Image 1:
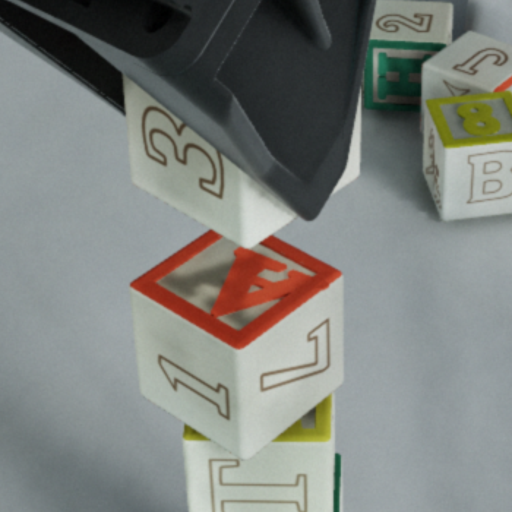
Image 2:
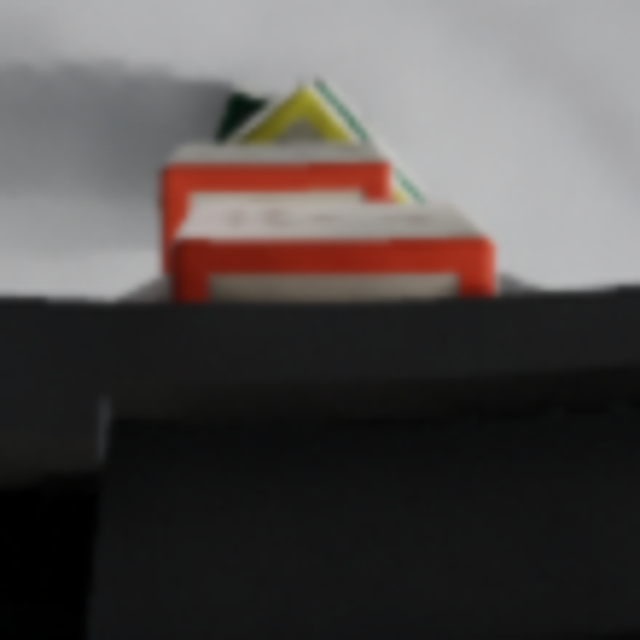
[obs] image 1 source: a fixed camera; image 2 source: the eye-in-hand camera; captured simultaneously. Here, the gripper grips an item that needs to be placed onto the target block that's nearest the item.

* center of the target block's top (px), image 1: (236, 276)
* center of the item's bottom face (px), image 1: (245, 181)
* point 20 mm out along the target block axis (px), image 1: (231, 193)
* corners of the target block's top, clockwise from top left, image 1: (125, 282), (233, 210), (347, 271), (239, 351)
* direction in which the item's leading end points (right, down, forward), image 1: [0.02, 0.81, 0.58]
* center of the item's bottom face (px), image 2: (325, 329)
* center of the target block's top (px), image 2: (278, 275)
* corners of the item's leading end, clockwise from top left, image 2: (190, 200), (460, 199), (459, 450), (190, 452)
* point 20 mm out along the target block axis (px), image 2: (275, 305)
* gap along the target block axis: 0.0263 m
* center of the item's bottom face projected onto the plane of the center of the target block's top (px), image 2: (322, 287)
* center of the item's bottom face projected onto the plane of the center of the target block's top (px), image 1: (251, 293)

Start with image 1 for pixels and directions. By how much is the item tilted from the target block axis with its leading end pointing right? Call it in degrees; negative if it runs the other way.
-1

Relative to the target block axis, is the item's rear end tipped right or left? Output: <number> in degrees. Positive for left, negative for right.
-1

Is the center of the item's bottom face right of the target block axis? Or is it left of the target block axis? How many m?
right, 0.0028 m

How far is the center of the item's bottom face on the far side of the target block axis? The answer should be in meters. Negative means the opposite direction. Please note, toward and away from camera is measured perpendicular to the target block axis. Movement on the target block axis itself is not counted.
-0.0053

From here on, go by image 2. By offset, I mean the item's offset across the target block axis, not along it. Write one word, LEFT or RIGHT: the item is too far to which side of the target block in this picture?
RIGHT

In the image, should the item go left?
Yes

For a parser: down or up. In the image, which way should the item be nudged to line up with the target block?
up

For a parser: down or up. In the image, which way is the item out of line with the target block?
down
